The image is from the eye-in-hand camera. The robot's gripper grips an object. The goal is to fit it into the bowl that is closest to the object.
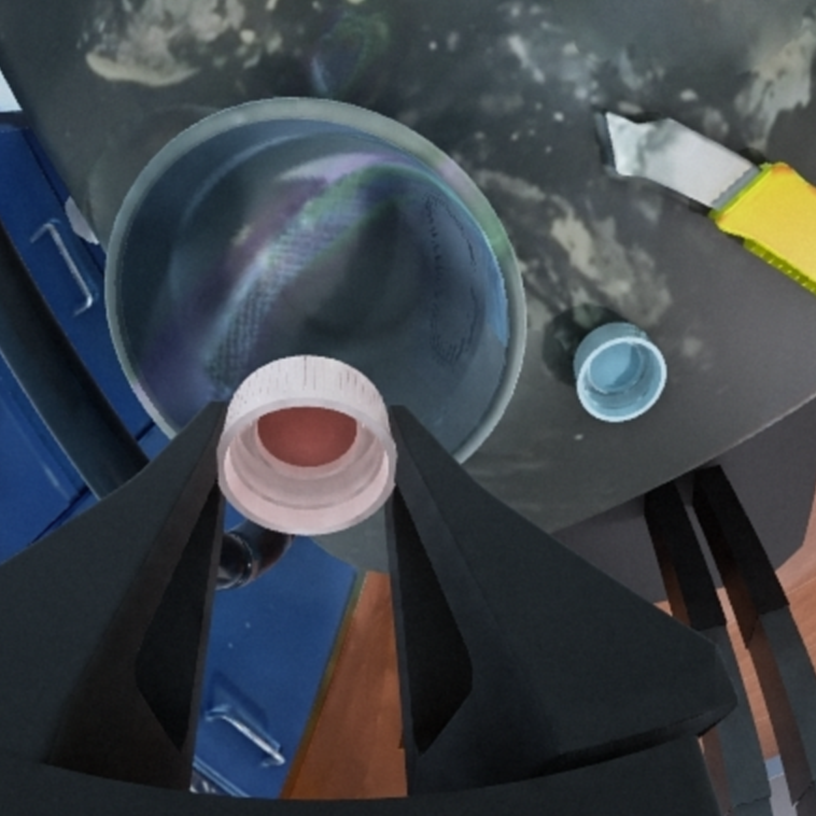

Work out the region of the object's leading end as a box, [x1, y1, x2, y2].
[230, 353, 384, 478]

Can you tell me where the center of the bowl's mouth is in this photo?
(292, 331)

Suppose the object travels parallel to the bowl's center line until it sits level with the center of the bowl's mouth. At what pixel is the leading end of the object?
(343, 355)

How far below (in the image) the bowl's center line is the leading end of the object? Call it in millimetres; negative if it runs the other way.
4.8

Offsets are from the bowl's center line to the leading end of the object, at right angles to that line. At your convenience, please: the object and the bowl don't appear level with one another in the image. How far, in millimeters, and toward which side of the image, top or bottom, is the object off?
Toward the bottom, 4.8 mm

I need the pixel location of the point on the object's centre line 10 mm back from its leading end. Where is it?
(306, 451)

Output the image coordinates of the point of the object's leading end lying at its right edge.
(384, 418)

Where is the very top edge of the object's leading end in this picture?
(307, 352)

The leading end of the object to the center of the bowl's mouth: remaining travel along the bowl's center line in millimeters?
31.2 mm

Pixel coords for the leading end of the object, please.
(307, 420)

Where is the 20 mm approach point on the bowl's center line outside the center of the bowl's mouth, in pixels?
(264, 366)

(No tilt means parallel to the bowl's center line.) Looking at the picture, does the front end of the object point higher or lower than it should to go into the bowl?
higher

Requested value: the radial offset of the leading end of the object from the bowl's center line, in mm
13.6
